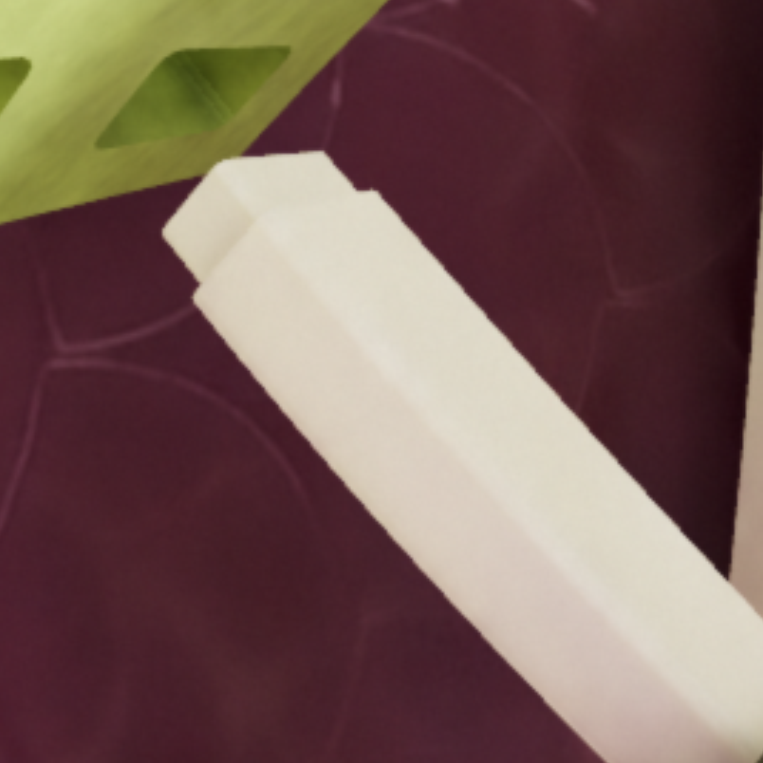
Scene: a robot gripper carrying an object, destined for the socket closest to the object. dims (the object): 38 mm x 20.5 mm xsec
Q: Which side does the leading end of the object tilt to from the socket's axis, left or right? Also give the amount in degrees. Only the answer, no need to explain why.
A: left, 1.1°
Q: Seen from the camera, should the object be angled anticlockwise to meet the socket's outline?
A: Yes
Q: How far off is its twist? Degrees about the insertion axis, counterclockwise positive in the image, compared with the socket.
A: -2.1
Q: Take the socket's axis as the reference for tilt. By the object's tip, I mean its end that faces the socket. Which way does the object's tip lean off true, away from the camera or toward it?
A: Away
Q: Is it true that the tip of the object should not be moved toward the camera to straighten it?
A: No
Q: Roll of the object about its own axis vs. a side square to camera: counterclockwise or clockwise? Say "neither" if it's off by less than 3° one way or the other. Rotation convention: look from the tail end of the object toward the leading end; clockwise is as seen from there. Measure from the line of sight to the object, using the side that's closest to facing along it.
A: counterclockwise
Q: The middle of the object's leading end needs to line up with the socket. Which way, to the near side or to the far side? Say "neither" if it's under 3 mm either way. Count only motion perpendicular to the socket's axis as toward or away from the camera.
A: neither
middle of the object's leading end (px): (247, 190)
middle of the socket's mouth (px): (199, 94)
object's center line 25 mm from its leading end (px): (346, 308)
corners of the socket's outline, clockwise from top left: (169, 49), (298, 45), (222, 129), (86, 152)
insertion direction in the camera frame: [-0.65, -0.76, 0.01]
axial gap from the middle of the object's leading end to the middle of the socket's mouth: 18 mm
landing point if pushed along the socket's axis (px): (182, 106)
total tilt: 4.3°
